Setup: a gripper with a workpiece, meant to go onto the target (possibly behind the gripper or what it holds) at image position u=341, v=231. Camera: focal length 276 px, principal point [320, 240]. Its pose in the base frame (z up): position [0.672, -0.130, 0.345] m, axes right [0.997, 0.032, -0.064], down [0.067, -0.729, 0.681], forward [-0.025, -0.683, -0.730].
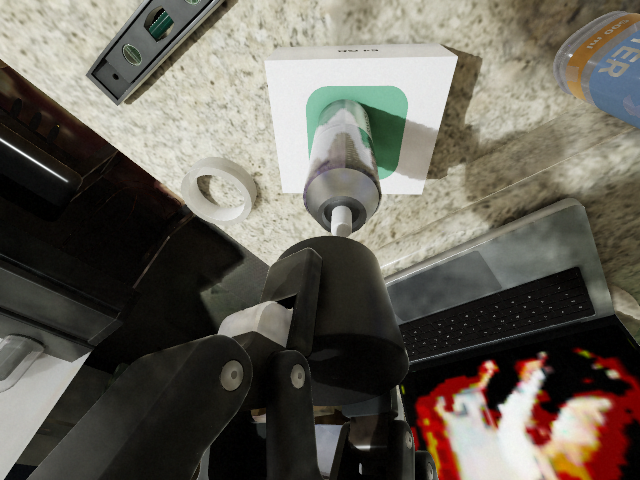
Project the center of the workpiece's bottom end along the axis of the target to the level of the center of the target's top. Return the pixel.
[329, 230]

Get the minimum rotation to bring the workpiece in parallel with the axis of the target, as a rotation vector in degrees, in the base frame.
[5, -6, 0]

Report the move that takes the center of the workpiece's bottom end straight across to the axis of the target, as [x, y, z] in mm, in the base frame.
[7.1, -0.3, 0.0]

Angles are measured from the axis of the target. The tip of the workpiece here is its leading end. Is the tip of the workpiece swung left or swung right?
It's swung left.

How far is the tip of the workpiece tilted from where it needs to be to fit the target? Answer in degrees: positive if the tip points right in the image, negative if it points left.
-7°

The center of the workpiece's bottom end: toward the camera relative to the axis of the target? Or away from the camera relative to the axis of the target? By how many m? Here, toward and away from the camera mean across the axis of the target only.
Toward, 0.0006 m

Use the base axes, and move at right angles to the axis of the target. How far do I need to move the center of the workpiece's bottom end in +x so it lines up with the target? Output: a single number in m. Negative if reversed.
+0.0071

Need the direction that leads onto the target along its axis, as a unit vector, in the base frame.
[0.00, 0.00, -1.00]

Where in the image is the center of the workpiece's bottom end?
[326, 277]

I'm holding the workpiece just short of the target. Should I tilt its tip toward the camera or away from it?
Toward the camera.

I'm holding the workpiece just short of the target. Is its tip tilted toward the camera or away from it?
Away from the camera.

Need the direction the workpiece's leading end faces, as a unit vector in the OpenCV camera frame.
[-0.05, -0.62, 0.78]

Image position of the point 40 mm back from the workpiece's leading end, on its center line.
[333, 357]
